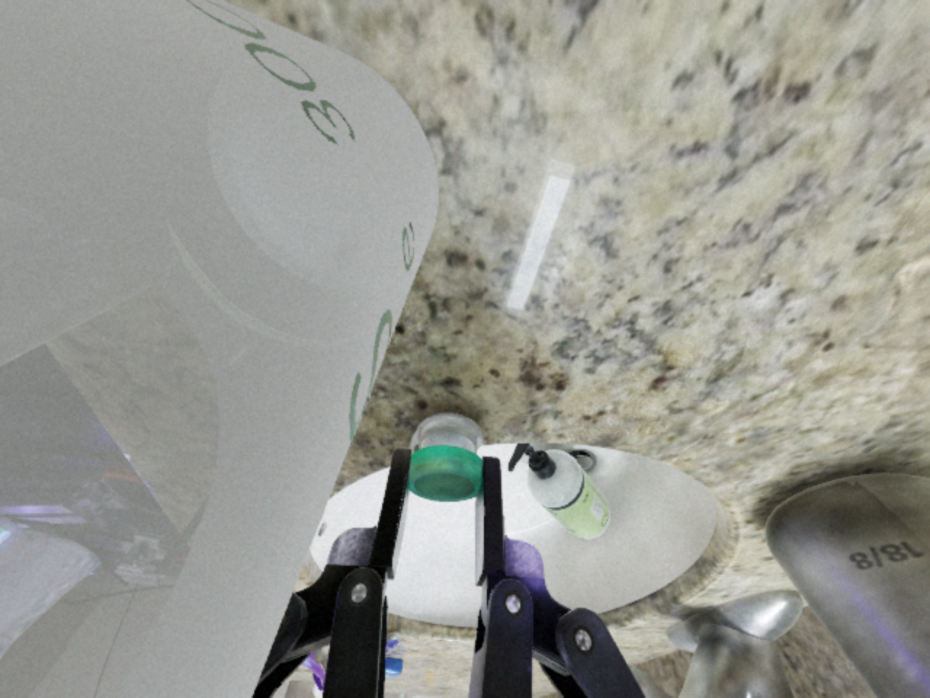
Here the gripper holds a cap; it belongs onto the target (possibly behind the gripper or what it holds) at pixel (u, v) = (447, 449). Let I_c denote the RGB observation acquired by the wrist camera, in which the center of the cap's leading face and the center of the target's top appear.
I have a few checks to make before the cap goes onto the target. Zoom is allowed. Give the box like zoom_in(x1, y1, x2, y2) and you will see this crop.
zoom_in(350, 370, 500, 520)
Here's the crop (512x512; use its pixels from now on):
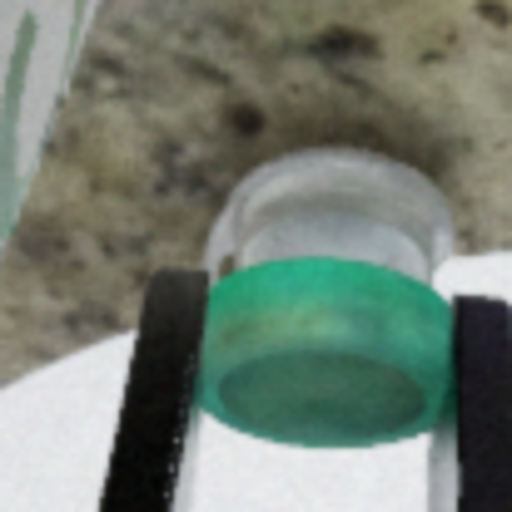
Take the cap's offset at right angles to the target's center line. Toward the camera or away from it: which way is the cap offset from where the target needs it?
Toward
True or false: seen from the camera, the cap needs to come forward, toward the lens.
False
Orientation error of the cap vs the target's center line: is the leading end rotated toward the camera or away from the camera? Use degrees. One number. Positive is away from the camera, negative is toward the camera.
-7
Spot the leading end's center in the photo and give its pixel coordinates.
(328,322)
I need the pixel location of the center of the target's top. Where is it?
(333,272)
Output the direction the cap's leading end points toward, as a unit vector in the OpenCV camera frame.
[0.03, -0.68, 0.73]
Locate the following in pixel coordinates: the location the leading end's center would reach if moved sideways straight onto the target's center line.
(325,357)
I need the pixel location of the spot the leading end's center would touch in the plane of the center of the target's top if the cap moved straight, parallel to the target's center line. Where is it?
(336,237)
